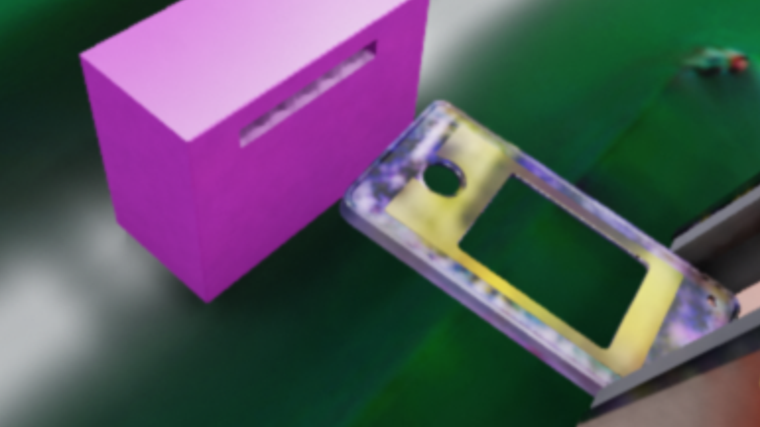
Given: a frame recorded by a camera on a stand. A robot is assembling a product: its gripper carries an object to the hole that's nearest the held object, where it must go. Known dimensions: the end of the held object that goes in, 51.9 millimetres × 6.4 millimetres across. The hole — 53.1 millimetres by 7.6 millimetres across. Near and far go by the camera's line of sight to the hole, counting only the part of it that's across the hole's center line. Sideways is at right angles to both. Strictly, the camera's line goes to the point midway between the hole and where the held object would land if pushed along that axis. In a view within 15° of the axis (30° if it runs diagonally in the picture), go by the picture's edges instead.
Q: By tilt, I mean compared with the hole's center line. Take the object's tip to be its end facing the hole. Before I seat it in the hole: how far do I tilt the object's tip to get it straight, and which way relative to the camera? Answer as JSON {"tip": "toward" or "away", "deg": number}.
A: {"tip": "away", "deg": 12}
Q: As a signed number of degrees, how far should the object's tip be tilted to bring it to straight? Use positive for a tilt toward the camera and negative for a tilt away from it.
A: -12°
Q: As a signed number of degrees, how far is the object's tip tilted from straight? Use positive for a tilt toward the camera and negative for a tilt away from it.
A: +12°
